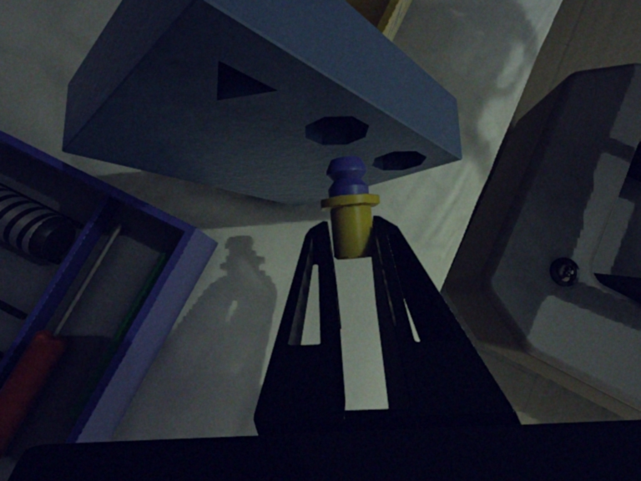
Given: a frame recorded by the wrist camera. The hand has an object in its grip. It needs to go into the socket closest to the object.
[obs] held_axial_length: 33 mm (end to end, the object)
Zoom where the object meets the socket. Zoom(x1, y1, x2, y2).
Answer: zoom(250, 100, 460, 310)
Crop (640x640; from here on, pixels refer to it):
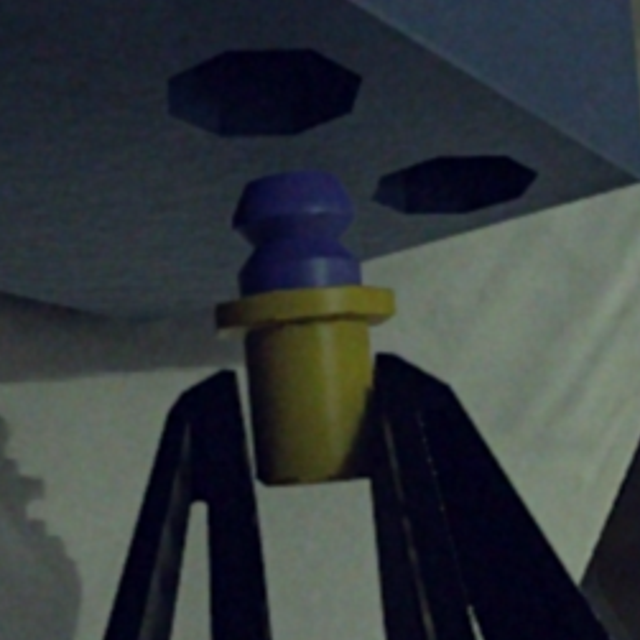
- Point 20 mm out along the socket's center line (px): (268, 279)

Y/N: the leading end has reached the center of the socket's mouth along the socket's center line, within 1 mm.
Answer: No

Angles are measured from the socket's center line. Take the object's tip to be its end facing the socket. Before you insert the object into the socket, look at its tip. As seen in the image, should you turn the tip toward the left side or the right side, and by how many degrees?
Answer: The right side, 3 degrees

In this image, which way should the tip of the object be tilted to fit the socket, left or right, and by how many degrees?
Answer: Right, 3 degrees
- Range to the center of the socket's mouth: 12.5 cm
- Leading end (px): (290, 183)
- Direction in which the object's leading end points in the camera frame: [-0.09, -1.00, 0.03]
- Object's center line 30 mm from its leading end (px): (315, 455)

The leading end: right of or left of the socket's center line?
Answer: Right
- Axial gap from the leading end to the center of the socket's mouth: 7 mm
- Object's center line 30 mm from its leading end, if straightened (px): (301, 453)
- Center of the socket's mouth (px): (262, 96)

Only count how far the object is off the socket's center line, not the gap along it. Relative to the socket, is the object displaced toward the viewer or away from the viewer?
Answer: Away from the viewer

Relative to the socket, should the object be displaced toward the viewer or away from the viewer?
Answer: Toward the viewer

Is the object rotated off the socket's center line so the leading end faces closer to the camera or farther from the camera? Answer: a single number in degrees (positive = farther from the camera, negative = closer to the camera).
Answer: -8

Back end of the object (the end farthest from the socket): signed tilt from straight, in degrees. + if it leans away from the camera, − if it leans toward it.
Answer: 8°
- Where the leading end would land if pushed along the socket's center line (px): (288, 121)
